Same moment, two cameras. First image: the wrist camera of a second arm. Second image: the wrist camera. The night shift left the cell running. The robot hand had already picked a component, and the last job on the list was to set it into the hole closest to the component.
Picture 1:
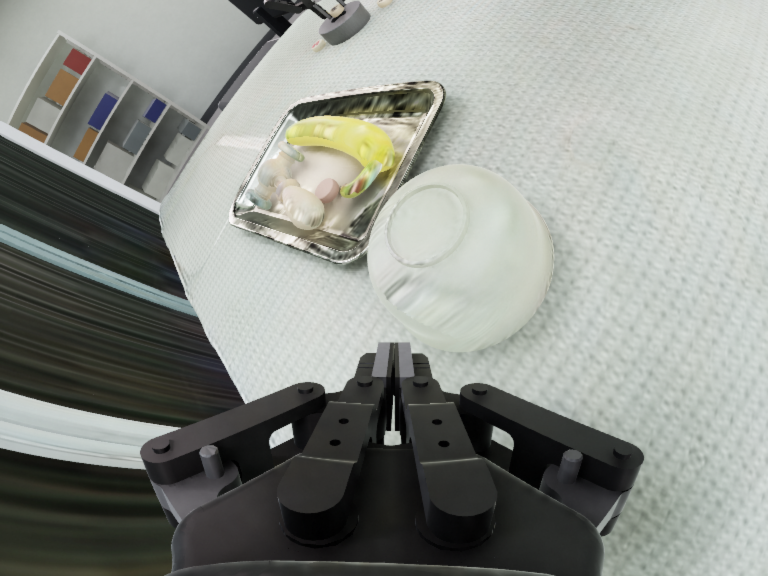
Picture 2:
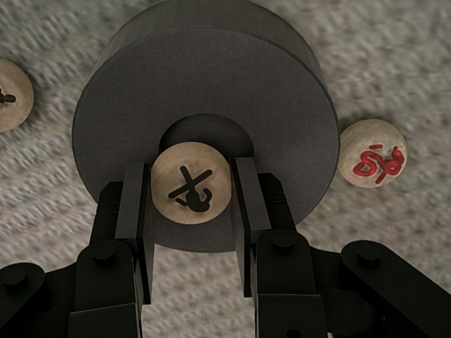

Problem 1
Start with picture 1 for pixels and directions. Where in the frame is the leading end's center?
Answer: [338, 12]
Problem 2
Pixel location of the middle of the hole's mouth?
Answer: [338, 16]
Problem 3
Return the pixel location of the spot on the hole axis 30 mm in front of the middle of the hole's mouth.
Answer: [326, 4]
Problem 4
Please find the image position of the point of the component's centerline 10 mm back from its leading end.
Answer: [334, 8]
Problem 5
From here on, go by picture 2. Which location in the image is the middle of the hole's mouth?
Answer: [206, 155]
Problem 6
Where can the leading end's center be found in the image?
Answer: [190, 173]
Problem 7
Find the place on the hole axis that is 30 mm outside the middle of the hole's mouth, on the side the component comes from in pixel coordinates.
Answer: [202, 217]
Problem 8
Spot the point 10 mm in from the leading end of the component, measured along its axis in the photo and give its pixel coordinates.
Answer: [191, 192]
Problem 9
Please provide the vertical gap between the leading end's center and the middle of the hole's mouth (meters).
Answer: 0.0041 m
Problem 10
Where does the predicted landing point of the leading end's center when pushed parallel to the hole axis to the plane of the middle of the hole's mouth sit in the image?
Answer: [191, 166]
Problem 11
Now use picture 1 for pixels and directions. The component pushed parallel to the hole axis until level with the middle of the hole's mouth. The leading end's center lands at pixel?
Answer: [340, 14]
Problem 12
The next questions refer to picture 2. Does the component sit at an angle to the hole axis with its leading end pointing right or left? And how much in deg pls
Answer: left, 5°
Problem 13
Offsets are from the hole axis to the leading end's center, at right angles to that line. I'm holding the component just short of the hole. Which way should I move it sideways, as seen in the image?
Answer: Right.
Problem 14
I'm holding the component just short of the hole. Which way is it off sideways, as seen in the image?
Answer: Left.
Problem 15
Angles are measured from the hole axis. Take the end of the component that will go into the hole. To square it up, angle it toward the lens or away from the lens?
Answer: Toward the lens
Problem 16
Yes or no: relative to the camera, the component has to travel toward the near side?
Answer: Yes
